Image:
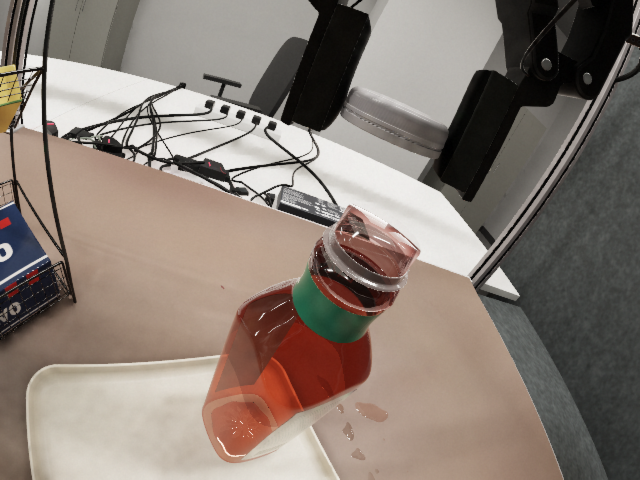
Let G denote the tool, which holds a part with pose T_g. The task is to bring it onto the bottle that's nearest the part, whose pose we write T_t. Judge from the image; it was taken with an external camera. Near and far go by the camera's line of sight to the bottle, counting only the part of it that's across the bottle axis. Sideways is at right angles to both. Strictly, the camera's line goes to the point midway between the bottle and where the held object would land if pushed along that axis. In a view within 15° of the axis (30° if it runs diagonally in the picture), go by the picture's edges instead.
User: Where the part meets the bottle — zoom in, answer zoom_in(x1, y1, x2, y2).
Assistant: zoom_in(220, 80, 490, 350)
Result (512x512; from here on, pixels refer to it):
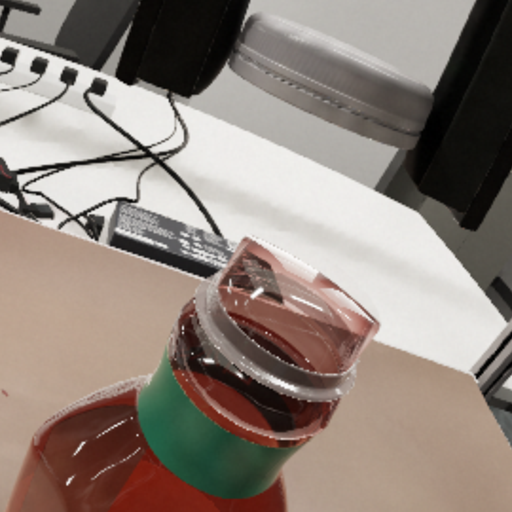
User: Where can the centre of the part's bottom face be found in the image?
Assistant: (322, 101)
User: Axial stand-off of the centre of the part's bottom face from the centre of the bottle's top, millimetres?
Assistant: 33.5 mm
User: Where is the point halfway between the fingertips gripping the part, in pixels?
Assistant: (299, 152)
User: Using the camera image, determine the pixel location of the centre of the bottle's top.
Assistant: (312, 281)
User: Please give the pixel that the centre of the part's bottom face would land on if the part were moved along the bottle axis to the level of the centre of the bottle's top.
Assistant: (245, 237)
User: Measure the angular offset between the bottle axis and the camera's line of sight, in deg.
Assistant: 68°
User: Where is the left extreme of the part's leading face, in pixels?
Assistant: (231, 61)
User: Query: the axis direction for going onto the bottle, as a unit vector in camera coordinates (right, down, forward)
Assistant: [-0.42, 0.75, 0.51]
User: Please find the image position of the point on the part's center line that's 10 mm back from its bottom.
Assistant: (342, 56)
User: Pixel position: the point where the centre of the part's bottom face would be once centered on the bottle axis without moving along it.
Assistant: (397, 148)
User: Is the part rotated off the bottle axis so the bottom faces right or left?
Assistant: right
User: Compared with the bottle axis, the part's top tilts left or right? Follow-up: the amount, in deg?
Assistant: left, 5°
